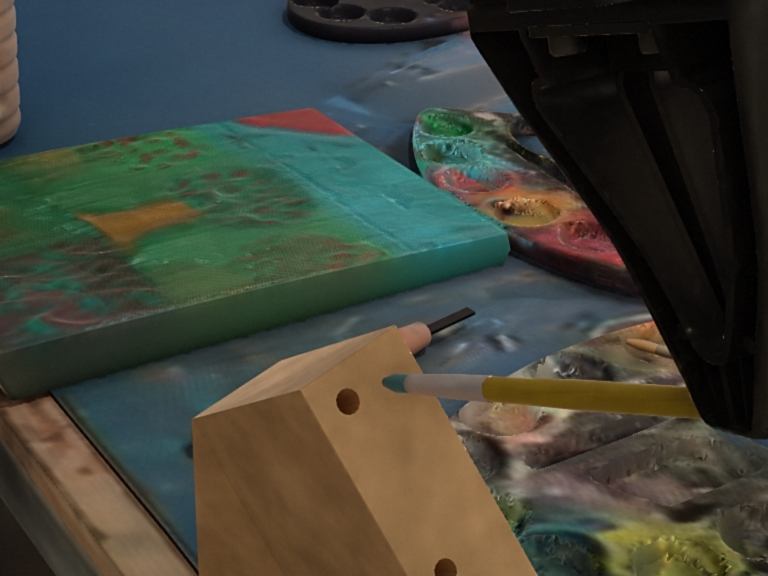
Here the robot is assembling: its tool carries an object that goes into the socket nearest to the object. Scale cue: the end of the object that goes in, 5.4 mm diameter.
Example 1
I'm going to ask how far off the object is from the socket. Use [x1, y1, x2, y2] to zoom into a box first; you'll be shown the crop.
[290, 280, 470, 460]
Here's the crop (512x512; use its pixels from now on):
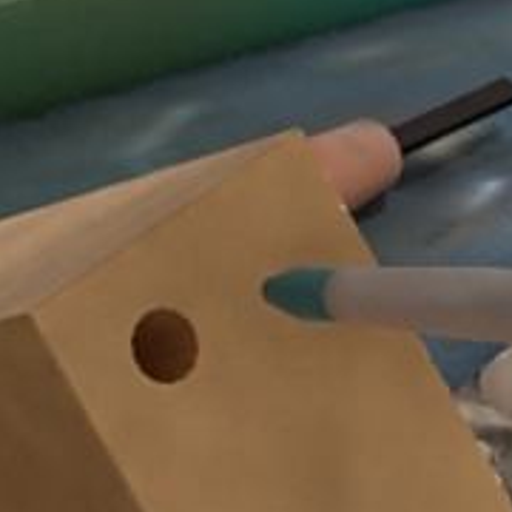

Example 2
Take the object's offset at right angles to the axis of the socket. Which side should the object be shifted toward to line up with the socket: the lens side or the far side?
the lens side

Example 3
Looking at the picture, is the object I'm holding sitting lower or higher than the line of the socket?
higher

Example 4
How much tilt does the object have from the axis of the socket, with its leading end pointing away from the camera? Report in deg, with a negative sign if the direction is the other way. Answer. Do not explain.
2

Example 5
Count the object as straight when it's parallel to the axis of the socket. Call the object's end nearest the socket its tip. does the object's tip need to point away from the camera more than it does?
no
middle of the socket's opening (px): (165,345)
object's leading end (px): (270,290)
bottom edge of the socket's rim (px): (174,383)
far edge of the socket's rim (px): (197,337)
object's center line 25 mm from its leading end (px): (435,301)
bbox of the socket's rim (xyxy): [131, 307, 198, 384]
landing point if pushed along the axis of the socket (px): (201,307)
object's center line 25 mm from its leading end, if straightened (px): (436,247)
